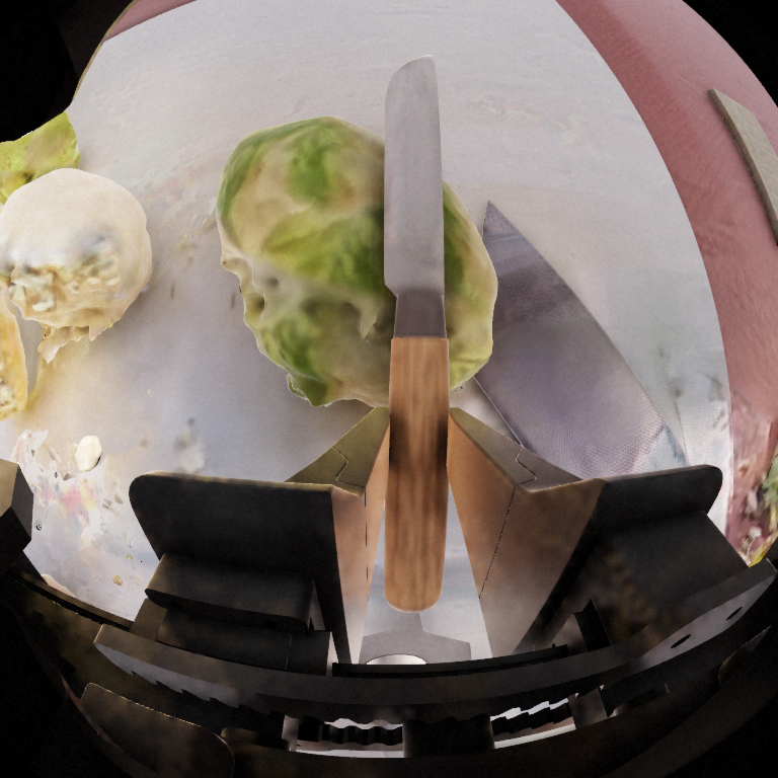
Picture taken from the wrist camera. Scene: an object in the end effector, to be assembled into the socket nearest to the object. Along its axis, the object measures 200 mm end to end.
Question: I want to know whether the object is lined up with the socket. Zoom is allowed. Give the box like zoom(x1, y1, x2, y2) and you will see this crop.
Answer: zoom(260, 428, 610, 778)
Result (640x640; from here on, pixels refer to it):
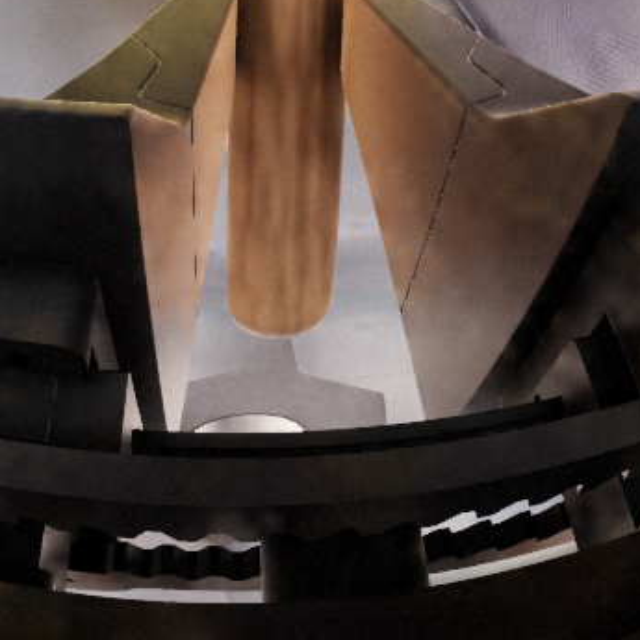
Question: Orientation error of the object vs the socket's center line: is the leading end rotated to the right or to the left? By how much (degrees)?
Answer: Left, 5 degrees
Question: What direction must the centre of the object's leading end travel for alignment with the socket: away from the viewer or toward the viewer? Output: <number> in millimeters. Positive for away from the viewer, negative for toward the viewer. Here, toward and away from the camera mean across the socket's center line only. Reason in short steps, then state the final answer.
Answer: Leading end at (278, 320), socket at (245, 439)
Gap along the axis ≈ 23.7 mm
Pushed straight in, it lands at (285, 409)
Its miss has a component of 26.5 px away from the viewer
Scale that way ≈ 2.63 px/mm
Offset = 26.5 / 2.63 = 10.1 mm
So: -10.1
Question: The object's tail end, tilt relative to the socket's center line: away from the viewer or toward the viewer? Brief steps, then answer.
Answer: If it were straight, the object would be seen about 62° from end-on
It's seen about 47° from end-on
Its tail end leans 62 - 47 = 15° toward the viewer, so its leading end points away from the viewer
So: Toward
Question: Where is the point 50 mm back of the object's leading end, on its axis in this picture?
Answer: (286, 106)
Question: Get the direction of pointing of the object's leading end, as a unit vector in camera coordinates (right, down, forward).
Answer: [0.00, 0.99, 0.15]
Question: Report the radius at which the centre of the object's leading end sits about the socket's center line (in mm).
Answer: 13.5 mm
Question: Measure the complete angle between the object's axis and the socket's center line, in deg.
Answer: 15 degrees
